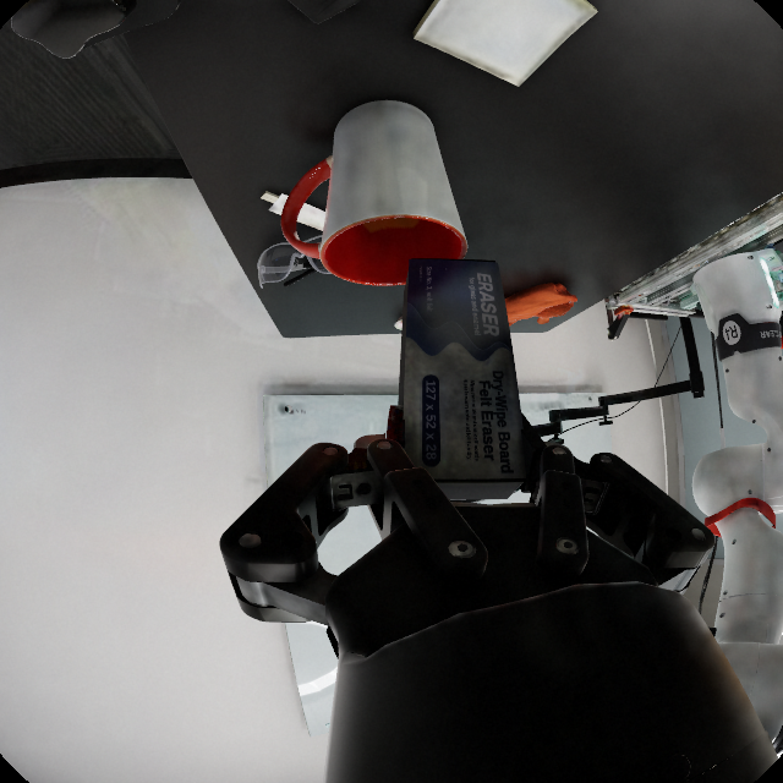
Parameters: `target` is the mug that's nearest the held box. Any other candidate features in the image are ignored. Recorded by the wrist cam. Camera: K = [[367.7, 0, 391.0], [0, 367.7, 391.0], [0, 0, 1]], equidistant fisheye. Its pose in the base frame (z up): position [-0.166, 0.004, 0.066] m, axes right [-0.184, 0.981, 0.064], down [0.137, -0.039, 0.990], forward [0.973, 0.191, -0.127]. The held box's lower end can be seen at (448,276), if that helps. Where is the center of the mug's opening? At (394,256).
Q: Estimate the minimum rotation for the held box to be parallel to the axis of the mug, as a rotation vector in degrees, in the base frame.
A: [-9, 22, 0]

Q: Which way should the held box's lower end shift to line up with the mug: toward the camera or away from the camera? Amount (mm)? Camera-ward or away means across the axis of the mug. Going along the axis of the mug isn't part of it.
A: toward, 4 mm

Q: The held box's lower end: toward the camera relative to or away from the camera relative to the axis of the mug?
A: away

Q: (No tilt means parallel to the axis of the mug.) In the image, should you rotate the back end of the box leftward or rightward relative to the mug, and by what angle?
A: Rightward, 1.8°

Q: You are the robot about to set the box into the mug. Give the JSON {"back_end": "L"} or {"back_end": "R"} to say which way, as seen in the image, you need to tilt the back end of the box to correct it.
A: {"back_end": "R"}

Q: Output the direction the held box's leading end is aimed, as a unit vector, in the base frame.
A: [0.37, 0.15, -0.92]

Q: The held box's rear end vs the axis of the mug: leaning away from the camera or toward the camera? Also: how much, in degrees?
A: toward, 23.7°

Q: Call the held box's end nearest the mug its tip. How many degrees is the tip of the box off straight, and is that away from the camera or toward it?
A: 23.7°, away from the camera

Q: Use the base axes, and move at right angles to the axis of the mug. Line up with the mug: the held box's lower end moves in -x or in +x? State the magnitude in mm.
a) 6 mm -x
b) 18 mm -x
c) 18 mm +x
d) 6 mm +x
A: d
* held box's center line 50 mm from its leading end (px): (455,340)
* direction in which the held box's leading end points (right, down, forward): [0.02, -0.86, 0.51]
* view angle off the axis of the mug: 61.8°
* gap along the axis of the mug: 15 mm
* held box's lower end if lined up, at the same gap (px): (395,278)
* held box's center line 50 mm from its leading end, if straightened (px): (457,356)
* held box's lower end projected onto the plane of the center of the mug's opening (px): (445,255)
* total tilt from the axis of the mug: 23.7°
